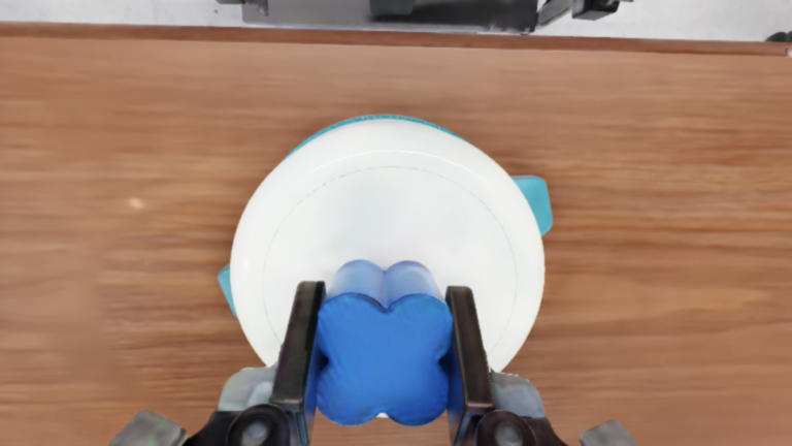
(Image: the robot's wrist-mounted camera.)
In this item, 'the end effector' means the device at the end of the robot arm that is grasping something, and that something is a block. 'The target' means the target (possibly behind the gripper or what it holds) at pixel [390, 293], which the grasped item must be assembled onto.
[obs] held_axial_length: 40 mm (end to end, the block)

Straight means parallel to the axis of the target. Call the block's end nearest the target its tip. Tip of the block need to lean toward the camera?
Yes

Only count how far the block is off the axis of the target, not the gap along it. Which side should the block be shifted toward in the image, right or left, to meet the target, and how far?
Right, 3.1 mm

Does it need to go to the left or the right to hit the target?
right

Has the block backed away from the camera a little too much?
Yes

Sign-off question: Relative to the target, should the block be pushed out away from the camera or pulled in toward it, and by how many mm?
In toward the camera, 4.5 mm
